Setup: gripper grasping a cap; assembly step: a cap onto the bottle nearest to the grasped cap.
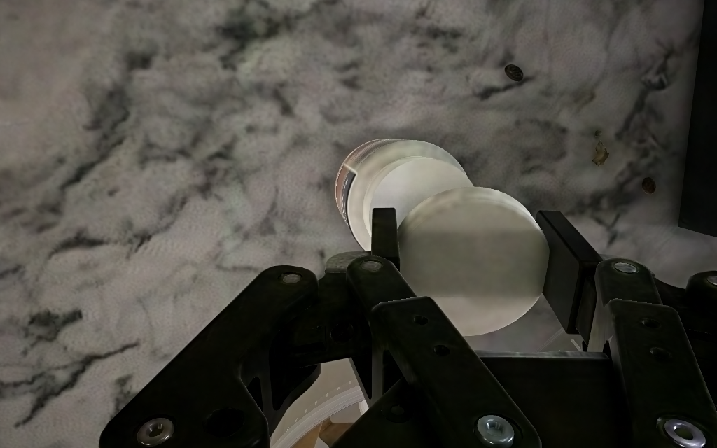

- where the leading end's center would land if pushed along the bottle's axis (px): [441, 238]

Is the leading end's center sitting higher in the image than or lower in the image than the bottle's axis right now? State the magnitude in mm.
lower, 8 mm

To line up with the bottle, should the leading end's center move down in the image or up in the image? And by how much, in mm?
up, 8 mm

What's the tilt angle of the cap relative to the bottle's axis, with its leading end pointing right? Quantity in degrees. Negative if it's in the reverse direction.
7

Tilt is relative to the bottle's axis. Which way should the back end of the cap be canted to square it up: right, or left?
It should be canted right.

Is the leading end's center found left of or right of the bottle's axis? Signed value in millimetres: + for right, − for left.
6
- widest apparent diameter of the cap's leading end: 152 px
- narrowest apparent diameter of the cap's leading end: 129 px
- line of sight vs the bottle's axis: 16°
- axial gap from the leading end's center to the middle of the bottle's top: 28 mm
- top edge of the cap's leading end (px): [471, 185]
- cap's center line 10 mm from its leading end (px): [470, 272]
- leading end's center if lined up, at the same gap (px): [446, 229]
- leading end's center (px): [464, 255]
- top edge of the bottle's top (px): [426, 157]
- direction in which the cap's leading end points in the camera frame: [0.01, -0.43, 0.90]

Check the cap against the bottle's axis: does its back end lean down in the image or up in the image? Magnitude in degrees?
down, 16°

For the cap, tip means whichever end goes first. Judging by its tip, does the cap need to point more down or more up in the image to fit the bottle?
down
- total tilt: 17°
